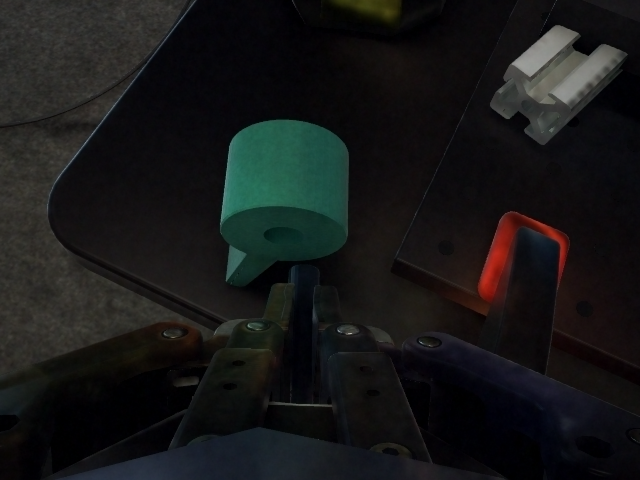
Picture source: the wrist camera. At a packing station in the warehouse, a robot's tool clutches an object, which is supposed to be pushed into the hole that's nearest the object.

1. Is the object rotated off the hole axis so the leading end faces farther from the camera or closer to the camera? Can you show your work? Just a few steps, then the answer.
If it were straight, the object would be seen about 68° from end-on
It's seen about 62° from end-on
Its back end leans 68 - 62 = 6° closer to the camera, so its leading end points farther from the camera
So: farther

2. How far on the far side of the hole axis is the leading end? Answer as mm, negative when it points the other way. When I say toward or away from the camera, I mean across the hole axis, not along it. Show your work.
Leading end at x=304, y=270, hole at x=283, y=236
Gap along the axis ≈ 2.8 mm
Pushed straight in, it lands at x=304, y=263
Its miss has a component of 25.7 px farther from the camera
Scale that way ≈ 1.31 px/mm
Offset = 25.7 / 1.31 = 19.6 mm
So: +19.6

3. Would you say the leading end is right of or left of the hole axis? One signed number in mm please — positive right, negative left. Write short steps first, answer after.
Leading end at x=304, y=270, hole at x=283, y=236
Gap along the axis ≈ 2.8 mm
Pushed straight in, it lands at x=304, y=263
Its miss has a component of 22.1 px right
Scale that way ≈ 3.19 px/mm
Offset = 22.1 / 3.19 = 6.9 mm
So: +6.9
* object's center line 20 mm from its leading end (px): x=302, y=327
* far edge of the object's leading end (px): x=303, y=278
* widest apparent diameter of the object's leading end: 31 px
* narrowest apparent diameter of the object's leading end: 14 px
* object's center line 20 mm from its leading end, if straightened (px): x=301, y=330
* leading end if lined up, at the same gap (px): x=283, y=244
